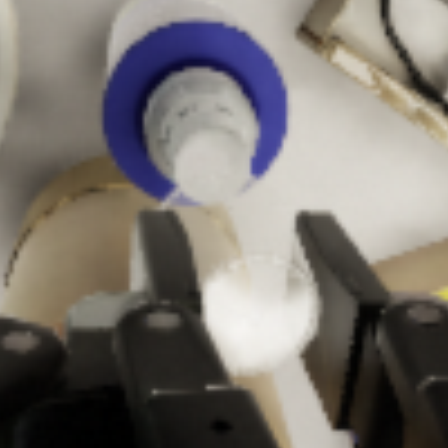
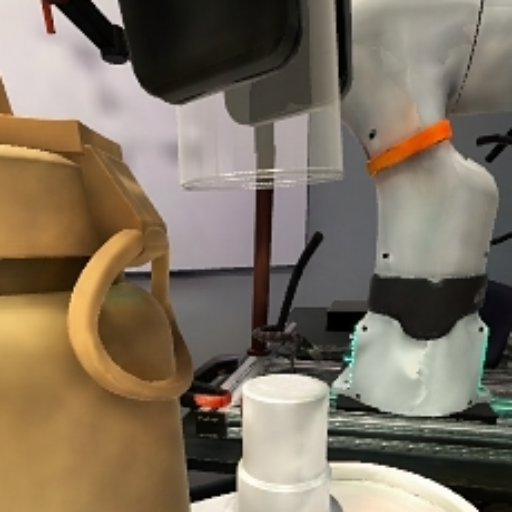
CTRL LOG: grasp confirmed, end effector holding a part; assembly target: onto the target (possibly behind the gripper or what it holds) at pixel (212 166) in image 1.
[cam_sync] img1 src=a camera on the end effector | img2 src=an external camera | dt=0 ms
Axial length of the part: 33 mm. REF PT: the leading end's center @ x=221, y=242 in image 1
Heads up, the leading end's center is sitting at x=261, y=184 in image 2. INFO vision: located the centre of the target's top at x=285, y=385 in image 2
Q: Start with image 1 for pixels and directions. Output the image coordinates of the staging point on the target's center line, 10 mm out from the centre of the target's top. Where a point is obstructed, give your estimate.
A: x=215, y=179
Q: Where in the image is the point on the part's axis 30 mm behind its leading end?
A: x=251, y=308
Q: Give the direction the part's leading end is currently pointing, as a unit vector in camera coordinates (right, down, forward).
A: [0.02, -0.23, 0.97]
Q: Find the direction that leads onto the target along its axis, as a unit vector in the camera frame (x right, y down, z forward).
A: [0.10, -0.21, 0.97]
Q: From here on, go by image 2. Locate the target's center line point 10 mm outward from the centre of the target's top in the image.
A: x=286, y=335
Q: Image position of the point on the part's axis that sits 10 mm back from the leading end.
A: x=257, y=109
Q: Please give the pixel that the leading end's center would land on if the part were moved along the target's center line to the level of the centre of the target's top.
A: x=263, y=382
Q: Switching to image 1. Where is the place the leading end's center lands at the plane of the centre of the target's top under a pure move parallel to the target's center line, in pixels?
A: x=207, y=188
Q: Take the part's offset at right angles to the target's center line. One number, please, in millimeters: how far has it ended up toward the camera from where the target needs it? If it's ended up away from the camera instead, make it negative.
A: -4 mm
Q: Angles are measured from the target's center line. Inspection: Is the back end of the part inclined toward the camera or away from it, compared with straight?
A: The back end is inclined 2° away from the camera.
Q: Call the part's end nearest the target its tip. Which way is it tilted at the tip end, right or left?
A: left
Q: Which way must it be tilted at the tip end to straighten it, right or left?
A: right
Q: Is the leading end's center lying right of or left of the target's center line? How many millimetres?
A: Left, 2 mm
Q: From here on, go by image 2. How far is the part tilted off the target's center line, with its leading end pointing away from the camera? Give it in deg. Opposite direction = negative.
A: 4
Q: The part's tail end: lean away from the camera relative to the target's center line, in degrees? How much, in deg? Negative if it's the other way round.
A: -4
